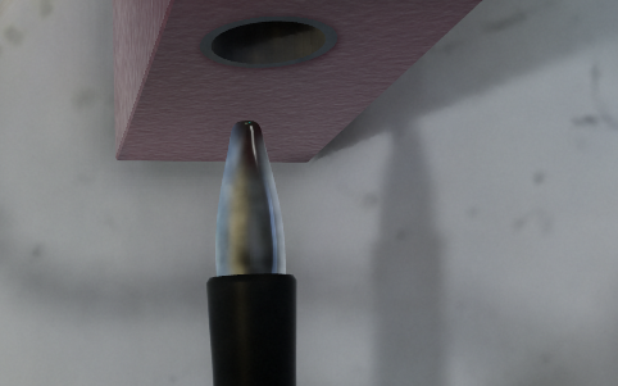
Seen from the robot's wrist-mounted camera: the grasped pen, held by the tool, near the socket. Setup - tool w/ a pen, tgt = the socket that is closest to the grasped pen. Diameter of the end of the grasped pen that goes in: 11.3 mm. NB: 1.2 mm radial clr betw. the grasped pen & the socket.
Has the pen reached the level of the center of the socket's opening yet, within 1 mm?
No
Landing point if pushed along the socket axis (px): (243, 57)
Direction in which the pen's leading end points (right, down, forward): [-0.04, -1.00, -0.01]
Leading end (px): (245, 122)
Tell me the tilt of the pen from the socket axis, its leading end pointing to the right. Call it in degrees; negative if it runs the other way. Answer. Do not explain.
-1
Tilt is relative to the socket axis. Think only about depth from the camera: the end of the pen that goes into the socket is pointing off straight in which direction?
Toward the camera
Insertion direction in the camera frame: [-0.02, -1.00, 0.06]
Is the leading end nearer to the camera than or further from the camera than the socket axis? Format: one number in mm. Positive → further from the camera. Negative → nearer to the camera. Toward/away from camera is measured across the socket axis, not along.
4.0
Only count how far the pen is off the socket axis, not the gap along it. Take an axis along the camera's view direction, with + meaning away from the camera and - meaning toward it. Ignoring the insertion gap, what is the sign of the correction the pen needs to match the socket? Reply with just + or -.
-
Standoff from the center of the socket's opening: 8.3 mm
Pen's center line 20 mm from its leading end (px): (252, 284)
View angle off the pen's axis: 77°
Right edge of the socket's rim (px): (325, 40)
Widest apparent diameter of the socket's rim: 114 px
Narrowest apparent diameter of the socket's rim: 42 px
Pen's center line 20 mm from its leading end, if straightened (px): (250, 283)
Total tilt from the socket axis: 4°
